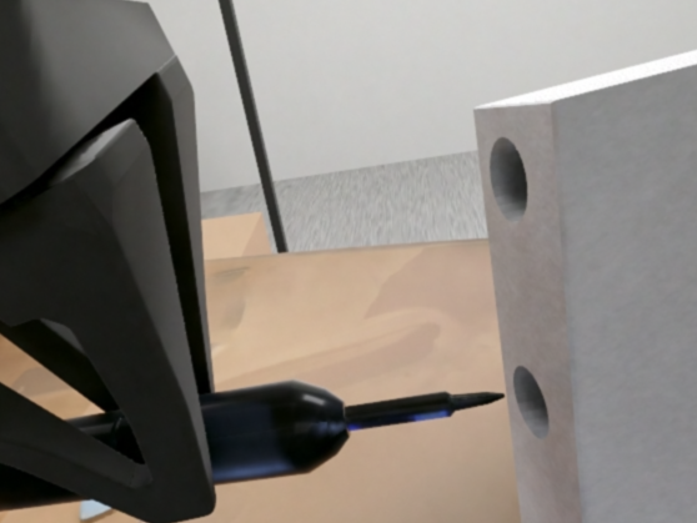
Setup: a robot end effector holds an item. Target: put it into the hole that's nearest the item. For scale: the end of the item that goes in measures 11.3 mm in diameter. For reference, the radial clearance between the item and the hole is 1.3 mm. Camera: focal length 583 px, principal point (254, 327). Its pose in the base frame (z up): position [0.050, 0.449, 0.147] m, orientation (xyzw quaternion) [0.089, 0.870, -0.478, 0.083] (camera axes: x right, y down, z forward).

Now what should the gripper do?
Tilt the item's back end 5° down in the image and 10° towards the camera, pivoting on its leading end. Move the item 2.2 mm down in the image and 0.9 mm away from the camera. Then guide it straight in.

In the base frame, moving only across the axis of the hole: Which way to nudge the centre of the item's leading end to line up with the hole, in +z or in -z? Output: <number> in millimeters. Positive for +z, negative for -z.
-2.2

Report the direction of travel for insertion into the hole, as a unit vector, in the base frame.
[-1.00, 0.00, 0.00]
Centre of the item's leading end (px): (504, 395)
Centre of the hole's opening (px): (530, 402)
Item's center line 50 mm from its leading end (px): (245, 433)
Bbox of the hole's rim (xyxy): [513, 365, 549, 439]
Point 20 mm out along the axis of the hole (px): (422, 426)
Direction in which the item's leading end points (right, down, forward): [0.95, -0.19, -0.25]
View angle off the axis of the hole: 71°
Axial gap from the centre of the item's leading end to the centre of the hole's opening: 4.4 mm
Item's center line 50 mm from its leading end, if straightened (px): (240, 455)
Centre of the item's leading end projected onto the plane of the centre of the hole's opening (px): (528, 390)
